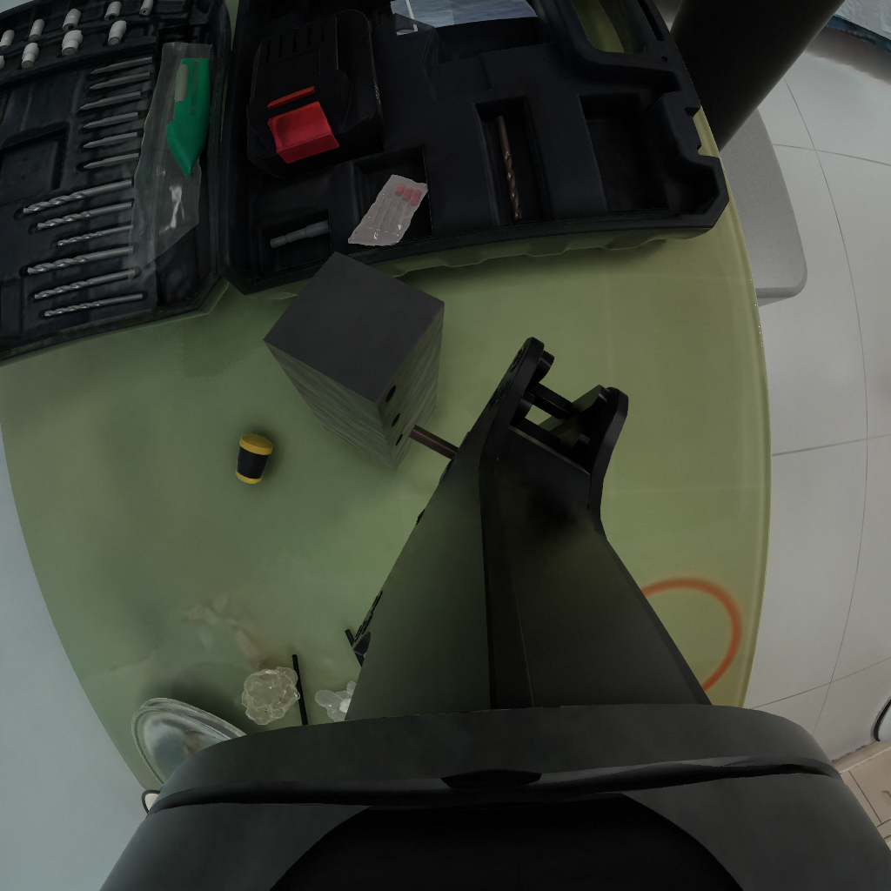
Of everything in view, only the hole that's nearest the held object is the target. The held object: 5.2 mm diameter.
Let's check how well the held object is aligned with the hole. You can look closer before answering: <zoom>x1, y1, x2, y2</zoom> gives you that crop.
<zoom>350, 390, 460, 500</zoom>
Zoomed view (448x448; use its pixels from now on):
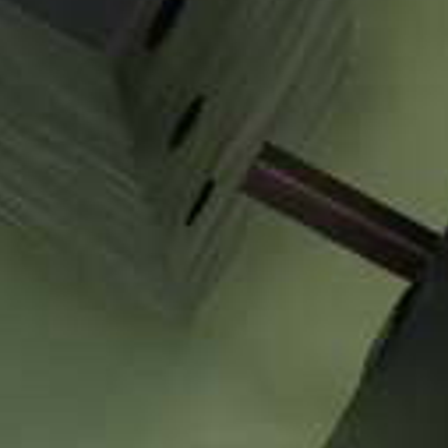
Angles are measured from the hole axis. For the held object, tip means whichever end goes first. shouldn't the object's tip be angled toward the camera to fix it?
no
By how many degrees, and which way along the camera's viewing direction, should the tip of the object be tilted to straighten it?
15° away from the camera
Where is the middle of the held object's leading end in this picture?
(250, 164)
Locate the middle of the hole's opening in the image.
(185, 124)
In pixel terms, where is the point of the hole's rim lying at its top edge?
(202, 94)
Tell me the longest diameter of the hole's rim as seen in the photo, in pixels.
67 px
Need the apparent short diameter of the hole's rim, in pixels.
14 px
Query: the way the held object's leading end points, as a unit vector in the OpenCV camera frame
[-0.87, -0.47, -0.17]
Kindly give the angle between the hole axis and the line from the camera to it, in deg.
78 deg
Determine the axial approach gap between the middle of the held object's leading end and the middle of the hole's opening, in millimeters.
7.0 mm
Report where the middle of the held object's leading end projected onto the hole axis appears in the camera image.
(252, 161)
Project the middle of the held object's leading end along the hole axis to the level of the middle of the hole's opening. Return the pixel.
(183, 126)
